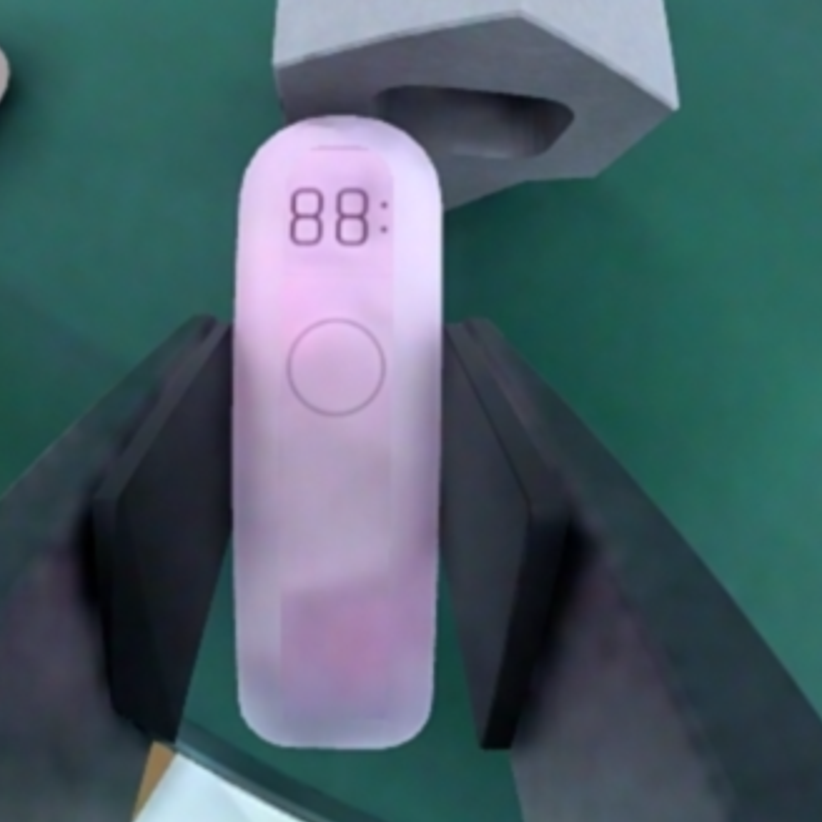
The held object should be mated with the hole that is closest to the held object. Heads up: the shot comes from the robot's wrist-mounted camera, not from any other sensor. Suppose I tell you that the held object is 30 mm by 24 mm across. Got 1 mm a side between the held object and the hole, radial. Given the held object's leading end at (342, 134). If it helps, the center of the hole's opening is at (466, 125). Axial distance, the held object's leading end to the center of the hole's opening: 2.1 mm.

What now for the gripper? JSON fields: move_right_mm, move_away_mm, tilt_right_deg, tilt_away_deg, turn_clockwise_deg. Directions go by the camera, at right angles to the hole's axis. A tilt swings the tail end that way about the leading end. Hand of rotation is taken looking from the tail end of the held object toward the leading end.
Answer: {"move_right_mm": 19.8, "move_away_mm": 0.0, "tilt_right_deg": -1, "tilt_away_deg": 2, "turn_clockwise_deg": 1}
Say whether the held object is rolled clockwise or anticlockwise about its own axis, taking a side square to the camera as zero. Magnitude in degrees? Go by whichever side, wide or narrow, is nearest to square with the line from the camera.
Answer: anticlockwise, 1.4 degrees
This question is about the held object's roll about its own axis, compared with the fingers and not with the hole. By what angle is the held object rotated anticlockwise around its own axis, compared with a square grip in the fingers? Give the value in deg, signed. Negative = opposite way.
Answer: 0.4
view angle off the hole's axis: 65.2 degrees
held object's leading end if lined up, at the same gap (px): (466, 136)
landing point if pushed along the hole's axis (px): (343, 123)
